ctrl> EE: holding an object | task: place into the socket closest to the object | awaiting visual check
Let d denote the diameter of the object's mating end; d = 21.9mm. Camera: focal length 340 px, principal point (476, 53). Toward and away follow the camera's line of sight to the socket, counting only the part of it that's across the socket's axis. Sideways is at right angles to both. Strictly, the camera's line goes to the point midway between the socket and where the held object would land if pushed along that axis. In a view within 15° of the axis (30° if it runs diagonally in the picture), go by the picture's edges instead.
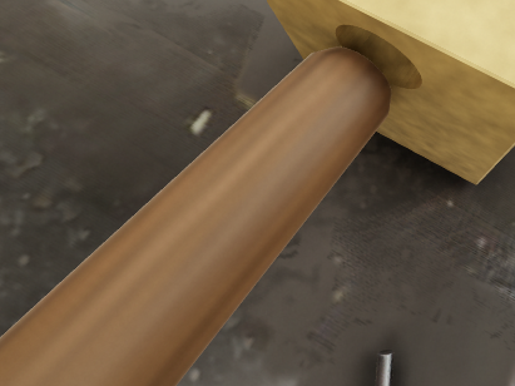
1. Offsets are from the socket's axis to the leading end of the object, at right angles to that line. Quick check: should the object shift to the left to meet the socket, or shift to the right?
It should shift to the right.

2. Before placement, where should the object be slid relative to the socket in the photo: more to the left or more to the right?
It should be slid more to the right.

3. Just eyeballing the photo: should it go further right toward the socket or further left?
It should go further right.

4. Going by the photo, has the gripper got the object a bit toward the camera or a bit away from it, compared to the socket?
A bit away from the camera, 4.9 mm.

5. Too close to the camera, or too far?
Too far.

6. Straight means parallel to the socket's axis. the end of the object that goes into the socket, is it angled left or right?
right

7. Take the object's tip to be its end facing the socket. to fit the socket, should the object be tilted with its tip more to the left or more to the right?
left

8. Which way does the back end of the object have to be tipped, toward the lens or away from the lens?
Away from the lens

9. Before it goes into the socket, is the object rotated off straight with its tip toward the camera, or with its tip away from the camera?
It's rotated with its tip away from the camera.
